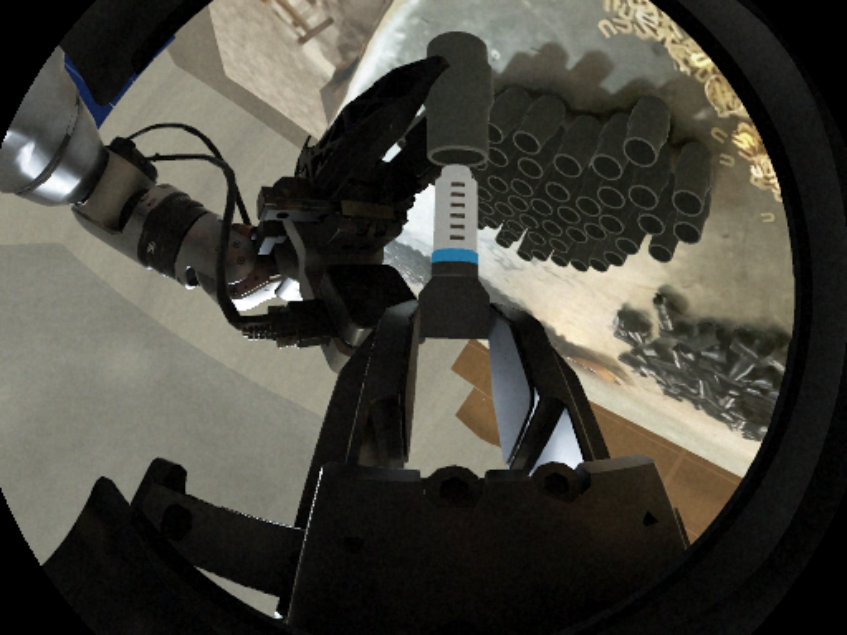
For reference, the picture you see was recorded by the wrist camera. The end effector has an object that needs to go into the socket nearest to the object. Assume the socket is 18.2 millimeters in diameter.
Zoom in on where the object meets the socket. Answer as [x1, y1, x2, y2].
[310, 120, 520, 330]
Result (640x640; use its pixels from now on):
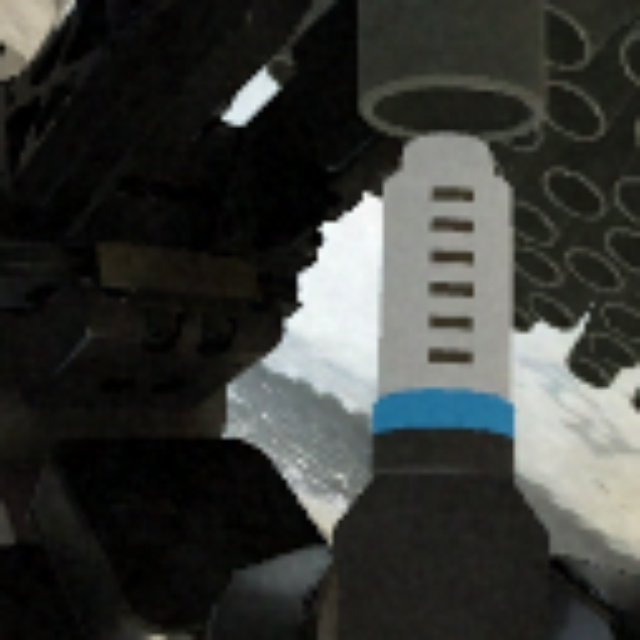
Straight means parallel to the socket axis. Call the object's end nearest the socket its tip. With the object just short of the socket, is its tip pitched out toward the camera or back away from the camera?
Back away from the camera
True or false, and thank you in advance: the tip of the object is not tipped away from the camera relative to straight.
False
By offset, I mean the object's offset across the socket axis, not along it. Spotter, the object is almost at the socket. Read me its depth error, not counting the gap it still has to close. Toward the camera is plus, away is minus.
-3 mm
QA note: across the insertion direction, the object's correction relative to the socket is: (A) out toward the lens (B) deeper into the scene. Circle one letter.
A
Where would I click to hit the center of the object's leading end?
[447, 152]
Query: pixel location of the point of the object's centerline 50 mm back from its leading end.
[439, 588]
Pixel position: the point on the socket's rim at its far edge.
[452, 141]
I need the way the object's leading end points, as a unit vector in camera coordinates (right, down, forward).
[0.03, -1.00, -0.01]
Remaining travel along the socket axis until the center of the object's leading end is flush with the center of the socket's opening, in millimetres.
3 mm
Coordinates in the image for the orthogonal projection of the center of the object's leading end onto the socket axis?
[452, 143]
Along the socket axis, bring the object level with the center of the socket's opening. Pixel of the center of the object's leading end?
[447, 125]
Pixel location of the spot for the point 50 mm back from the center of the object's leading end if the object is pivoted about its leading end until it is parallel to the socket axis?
[438, 584]
